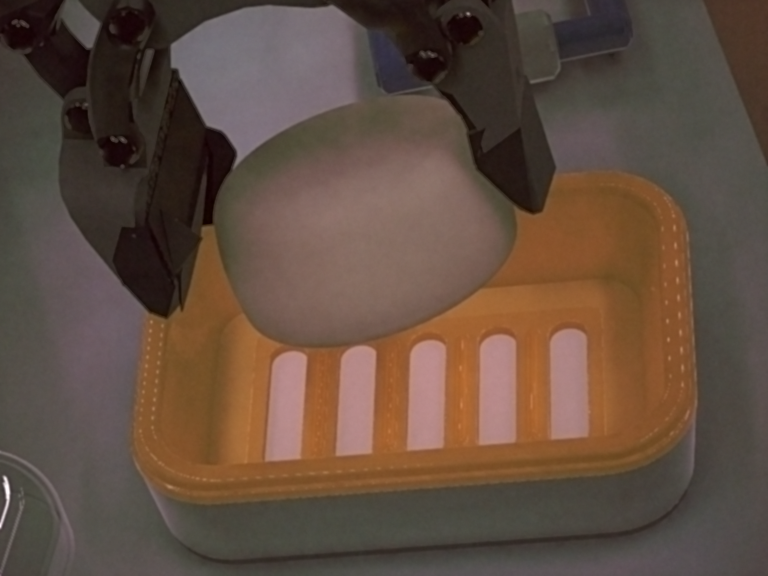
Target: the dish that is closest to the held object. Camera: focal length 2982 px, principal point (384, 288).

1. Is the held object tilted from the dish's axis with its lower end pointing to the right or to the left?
right
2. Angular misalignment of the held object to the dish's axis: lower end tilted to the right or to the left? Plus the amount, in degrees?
right, 7°
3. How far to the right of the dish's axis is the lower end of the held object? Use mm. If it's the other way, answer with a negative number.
-3.8
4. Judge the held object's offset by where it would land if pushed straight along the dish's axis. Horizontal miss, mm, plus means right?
-3.8 mm
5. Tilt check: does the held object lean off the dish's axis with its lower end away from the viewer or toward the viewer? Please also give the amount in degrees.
toward, 19°
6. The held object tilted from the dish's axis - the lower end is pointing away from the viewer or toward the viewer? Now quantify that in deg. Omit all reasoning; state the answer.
toward, 19°
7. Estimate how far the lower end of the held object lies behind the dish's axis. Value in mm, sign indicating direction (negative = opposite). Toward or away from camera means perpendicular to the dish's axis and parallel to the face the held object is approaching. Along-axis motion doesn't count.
-2.6
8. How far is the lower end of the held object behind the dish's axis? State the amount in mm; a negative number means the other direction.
-2.6
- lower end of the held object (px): (385, 277)
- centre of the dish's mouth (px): (410, 319)
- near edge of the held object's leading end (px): (391, 340)
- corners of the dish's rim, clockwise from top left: (176, 219), (657, 176), (670, 429), (148, 470)
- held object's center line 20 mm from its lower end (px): (357, 202)
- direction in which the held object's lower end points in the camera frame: [0.31, 0.85, 0.43]
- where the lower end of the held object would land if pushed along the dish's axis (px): (396, 330)
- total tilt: 21°
